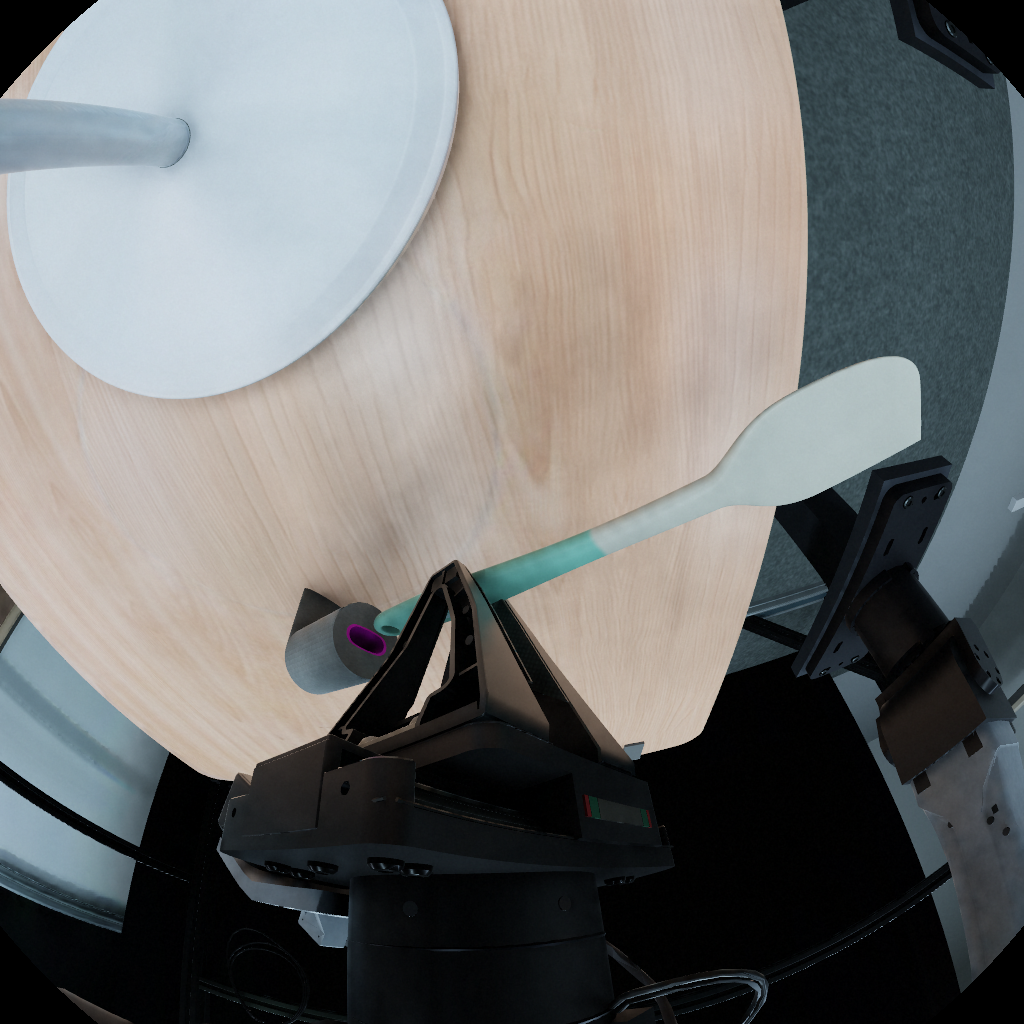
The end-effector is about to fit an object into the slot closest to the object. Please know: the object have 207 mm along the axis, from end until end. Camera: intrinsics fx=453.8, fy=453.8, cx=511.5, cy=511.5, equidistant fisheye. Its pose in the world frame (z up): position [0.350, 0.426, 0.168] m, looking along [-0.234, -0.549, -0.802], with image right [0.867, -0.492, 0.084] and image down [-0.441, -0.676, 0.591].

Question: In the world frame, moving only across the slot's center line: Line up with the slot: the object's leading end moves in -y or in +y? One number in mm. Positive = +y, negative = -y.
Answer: -0.2
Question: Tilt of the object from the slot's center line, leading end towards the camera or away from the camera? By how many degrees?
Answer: towards, 0.4°
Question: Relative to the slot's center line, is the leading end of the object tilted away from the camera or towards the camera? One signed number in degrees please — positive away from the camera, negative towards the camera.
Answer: -0.4
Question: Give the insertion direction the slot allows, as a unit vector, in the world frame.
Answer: [-0.96, -0.17, -0.21]
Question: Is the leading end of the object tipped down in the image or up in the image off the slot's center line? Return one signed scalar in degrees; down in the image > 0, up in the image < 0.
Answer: -1.7
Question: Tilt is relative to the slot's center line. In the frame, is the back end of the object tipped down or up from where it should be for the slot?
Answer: down
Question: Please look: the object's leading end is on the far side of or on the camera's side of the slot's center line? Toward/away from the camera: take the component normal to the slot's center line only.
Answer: far side
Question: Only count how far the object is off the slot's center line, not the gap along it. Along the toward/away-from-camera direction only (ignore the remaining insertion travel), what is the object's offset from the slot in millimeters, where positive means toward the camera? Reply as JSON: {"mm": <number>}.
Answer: {"mm": -2.6}
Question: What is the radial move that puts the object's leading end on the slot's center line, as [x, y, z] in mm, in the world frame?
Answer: [-0.7, -0.2, 3.5]
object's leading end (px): (379, 628)
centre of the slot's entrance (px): (366, 640)
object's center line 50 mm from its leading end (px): (465, 595)
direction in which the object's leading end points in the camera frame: [-0.78, 0.39, 0.48]
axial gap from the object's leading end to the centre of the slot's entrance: 8.2 mm
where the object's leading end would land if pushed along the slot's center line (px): (368, 633)
